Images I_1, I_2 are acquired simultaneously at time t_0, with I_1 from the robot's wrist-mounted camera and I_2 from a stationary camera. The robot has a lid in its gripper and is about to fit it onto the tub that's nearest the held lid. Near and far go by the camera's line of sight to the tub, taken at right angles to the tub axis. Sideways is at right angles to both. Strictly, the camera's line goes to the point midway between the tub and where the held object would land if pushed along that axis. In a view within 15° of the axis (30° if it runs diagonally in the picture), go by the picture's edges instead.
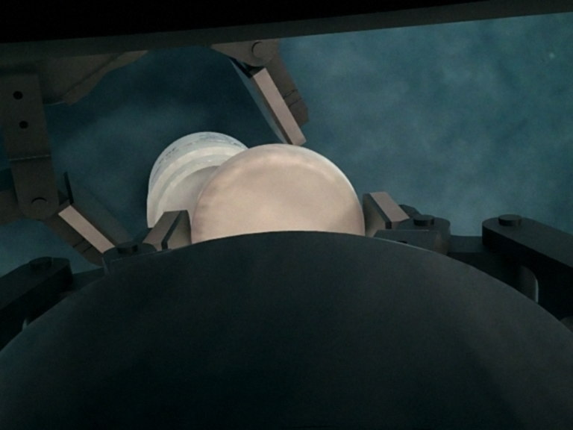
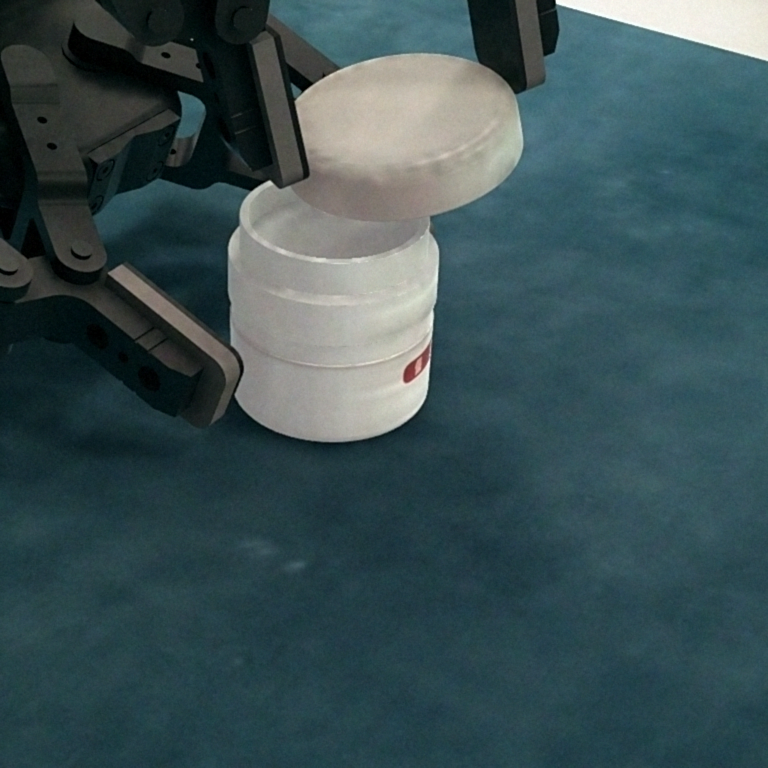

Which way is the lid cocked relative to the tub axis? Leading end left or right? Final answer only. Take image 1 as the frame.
Right
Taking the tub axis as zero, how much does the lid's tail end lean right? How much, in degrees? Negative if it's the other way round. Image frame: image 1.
-10
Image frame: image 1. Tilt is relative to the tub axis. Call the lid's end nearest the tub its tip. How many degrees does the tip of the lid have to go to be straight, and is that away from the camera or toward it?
5°, toward the camera
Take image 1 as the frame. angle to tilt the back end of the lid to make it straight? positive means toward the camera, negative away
-5°
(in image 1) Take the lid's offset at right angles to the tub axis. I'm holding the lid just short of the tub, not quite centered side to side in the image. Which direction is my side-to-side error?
Rightward.
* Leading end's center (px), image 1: (277, 226)
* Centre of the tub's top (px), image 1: (221, 222)
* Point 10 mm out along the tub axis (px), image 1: (224, 232)
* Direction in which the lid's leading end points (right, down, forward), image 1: [-0.04, -0.30, 0.95]
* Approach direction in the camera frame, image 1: [-0.23, -0.29, 0.93]
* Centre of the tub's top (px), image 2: (334, 214)
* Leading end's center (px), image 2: (404, 155)
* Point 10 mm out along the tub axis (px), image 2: (336, 176)
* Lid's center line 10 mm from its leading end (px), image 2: (398, 118)
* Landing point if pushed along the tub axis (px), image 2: (401, 200)
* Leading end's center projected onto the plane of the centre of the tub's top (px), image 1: (270, 216)
